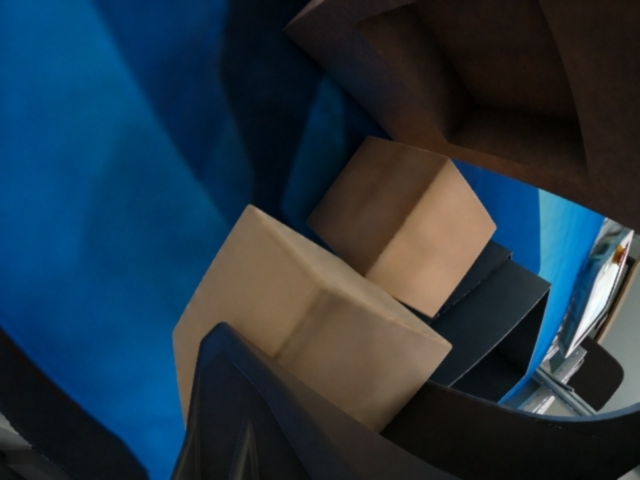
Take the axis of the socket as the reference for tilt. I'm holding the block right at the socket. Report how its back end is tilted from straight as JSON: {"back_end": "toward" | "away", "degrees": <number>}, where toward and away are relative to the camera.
{"back_end": "toward", "degrees": 2}
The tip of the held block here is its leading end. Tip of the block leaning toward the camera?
No
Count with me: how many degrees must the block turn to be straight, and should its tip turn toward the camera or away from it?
2 degrees, toward the camera.
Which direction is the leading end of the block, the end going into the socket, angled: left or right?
left
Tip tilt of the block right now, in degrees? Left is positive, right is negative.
+4°
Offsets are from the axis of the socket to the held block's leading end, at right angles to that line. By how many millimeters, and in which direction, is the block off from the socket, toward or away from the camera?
16.7 mm away from the camera
